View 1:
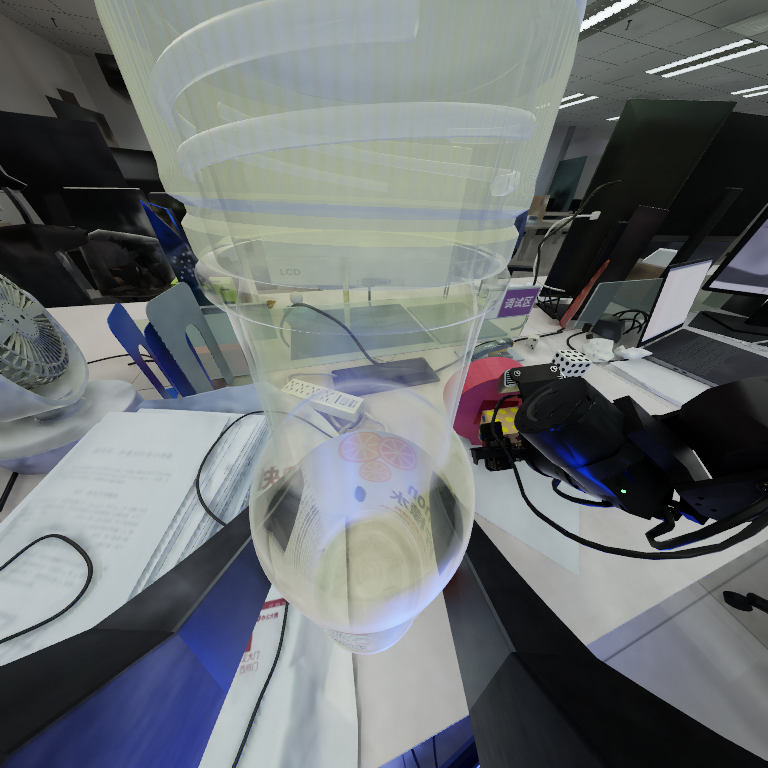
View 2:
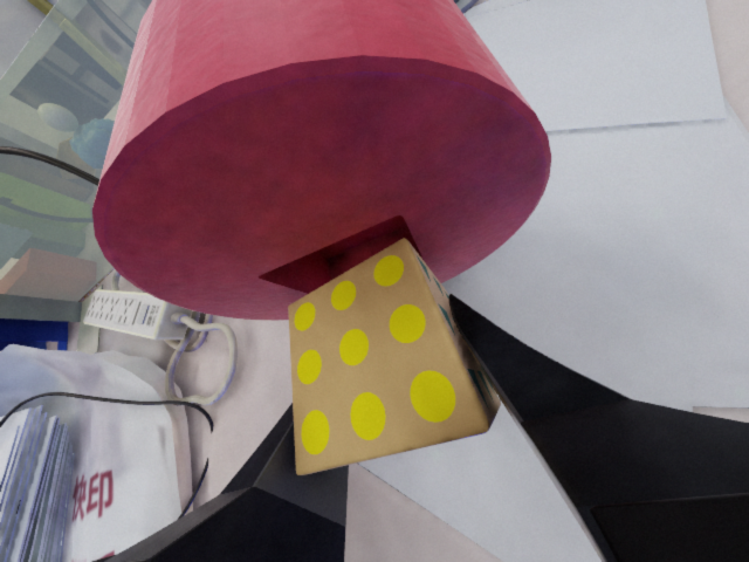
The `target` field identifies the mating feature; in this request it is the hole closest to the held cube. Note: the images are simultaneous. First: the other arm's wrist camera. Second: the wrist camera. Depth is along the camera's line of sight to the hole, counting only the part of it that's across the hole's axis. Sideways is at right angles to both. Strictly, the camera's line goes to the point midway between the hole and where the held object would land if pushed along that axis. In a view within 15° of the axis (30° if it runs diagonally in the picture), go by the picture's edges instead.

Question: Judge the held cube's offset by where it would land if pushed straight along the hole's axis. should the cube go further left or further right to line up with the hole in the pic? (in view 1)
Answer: further right
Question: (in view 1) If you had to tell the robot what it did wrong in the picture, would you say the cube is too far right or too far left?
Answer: I'd say it's too far left.
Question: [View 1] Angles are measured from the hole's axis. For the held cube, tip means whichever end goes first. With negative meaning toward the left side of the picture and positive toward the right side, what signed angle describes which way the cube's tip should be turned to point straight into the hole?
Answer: +10°
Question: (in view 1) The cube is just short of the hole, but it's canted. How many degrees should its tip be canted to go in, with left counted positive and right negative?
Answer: -10°
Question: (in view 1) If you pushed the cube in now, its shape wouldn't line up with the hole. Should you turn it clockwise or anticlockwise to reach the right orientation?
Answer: Turn it clockwise.
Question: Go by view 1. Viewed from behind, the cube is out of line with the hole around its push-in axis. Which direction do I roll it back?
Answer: Clockwise
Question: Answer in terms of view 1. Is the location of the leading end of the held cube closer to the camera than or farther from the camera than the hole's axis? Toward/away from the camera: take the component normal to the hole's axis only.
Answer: Farther
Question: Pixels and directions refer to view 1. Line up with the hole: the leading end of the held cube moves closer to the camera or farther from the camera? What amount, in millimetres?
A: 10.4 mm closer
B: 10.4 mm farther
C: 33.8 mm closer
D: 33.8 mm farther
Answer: A
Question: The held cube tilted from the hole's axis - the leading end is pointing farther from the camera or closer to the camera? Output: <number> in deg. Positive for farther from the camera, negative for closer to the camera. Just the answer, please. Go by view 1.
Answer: 6
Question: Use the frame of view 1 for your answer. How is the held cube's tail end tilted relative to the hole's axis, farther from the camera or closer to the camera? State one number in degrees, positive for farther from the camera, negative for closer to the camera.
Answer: -6
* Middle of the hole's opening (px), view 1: [495, 413]
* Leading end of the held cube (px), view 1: [496, 422]
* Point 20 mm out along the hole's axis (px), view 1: [499, 422]
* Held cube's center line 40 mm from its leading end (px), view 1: [509, 438]
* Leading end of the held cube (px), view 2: [375, 295]
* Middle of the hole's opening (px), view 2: [357, 272]
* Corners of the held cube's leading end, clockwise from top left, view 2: [286, 304], [404, 234], [445, 288], [360, 328]
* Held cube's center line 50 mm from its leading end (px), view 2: [409, 411]
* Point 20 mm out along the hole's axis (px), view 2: [367, 314]
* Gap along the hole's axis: 10.0 mm
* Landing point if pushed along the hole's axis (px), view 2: [371, 277]
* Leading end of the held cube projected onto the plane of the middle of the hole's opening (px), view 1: [494, 417]
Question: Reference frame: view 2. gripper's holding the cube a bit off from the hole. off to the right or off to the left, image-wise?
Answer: to the right
